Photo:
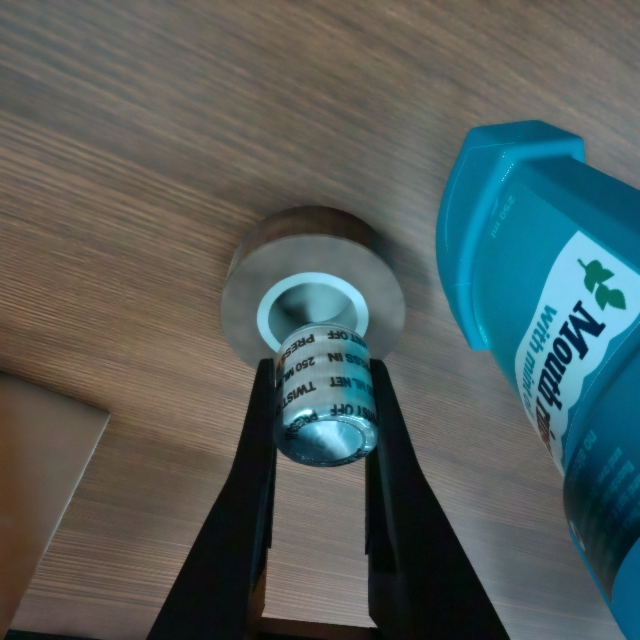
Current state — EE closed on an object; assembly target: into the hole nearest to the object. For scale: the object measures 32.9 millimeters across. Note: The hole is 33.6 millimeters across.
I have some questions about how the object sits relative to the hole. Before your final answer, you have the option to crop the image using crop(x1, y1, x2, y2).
crop(230, 180, 490, 440)
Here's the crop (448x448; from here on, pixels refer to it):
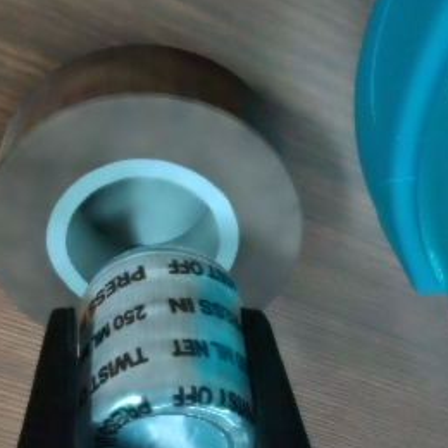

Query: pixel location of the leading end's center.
(160, 297)

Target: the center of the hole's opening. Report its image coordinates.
(142, 243)

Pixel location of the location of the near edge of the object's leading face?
(160, 240)

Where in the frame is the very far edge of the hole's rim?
(144, 301)

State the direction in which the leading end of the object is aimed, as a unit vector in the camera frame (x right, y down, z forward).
[-0.02, -0.65, 0.76]

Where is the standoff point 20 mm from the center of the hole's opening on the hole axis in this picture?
(143, 303)

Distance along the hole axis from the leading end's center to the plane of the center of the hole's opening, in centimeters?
1.3 cm

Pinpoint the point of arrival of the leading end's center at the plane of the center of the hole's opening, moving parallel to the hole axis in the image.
(159, 259)

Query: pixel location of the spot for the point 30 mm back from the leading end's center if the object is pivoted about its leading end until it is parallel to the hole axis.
(165, 410)

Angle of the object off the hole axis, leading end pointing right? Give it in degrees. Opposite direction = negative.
-0.1

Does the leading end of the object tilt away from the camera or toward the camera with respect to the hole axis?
toward

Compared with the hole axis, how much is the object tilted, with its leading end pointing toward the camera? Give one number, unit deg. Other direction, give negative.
4.7

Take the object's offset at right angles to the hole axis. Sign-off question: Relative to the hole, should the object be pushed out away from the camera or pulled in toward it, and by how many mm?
In toward the camera, 4 mm

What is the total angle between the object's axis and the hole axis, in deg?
4.7°
